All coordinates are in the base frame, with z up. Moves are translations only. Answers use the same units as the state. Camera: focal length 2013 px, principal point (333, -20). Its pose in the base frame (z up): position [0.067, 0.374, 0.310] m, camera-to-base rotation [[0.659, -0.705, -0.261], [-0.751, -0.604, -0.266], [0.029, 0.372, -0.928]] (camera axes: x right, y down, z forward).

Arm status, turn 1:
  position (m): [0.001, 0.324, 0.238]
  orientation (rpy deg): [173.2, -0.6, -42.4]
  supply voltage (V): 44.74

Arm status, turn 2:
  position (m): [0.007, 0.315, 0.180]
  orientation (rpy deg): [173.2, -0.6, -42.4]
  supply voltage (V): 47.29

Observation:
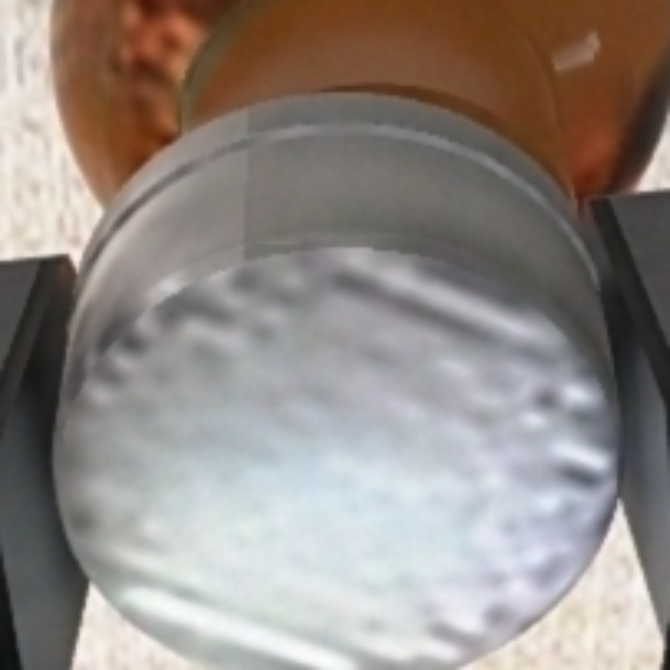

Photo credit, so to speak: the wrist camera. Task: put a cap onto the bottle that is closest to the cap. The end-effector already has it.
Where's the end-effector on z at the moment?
0.180 m
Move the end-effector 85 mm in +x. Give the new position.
[0.092, 0.315, 0.180]
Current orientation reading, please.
[173.2, -0.6, -42.4]
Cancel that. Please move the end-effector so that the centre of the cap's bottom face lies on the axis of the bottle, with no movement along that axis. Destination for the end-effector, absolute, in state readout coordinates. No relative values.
[0.009, 0.313, 0.180]
